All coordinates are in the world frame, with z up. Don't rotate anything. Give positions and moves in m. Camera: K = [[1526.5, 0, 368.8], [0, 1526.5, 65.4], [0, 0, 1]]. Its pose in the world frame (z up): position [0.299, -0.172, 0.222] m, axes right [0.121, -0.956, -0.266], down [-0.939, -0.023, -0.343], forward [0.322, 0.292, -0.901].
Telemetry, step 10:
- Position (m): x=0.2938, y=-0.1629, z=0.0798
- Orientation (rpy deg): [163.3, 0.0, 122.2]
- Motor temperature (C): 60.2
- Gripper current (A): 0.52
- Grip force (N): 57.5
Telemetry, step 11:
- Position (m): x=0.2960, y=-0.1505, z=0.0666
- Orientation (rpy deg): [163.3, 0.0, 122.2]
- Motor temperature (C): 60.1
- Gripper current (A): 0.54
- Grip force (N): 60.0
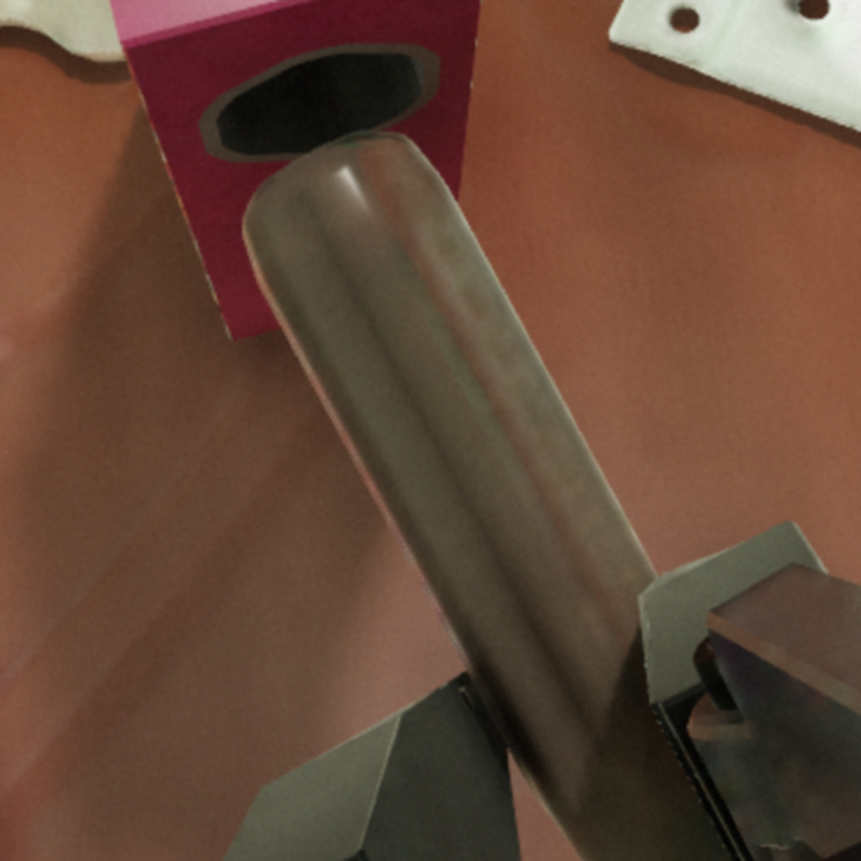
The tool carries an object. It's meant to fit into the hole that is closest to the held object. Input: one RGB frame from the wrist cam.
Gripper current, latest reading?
0.54 A
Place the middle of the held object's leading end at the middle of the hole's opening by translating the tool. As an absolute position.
x=0.3023, y=-0.1498, z=0.0633
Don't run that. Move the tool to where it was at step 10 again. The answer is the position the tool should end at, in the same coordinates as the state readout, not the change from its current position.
x=0.2938, y=-0.1629, z=0.0798
